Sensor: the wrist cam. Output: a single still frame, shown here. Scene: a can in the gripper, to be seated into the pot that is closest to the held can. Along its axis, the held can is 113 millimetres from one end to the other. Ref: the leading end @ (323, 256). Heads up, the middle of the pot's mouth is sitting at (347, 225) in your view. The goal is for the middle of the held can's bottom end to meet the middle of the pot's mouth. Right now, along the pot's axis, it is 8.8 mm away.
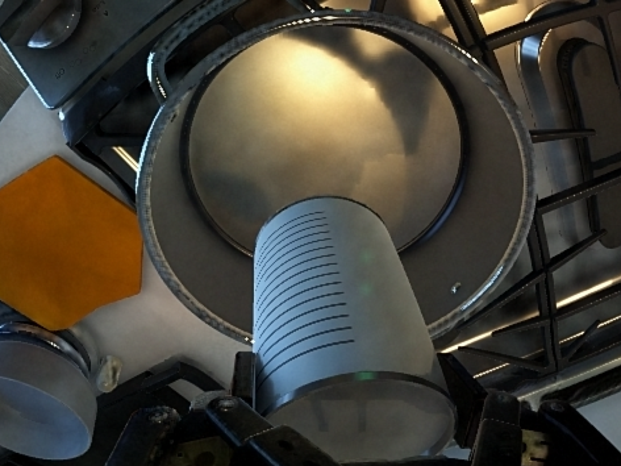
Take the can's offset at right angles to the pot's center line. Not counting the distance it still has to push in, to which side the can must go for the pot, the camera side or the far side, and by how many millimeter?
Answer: To the camera side, 10.9 mm.

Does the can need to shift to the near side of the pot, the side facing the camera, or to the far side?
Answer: near

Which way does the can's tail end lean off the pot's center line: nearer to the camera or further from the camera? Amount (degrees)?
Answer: nearer, 0.5°

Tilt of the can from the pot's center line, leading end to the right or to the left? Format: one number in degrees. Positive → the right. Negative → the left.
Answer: -1.2

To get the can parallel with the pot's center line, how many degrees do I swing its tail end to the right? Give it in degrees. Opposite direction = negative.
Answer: -1.2

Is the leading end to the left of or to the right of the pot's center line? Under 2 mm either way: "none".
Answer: left
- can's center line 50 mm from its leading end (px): (336, 320)
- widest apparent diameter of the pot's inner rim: 385 px
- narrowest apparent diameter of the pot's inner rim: 331 px
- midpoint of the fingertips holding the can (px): (342, 365)
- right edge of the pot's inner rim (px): (529, 199)
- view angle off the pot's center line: 32.5°
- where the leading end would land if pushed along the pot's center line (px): (322, 246)
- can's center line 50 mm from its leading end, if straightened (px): (333, 321)
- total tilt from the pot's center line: 1.3°
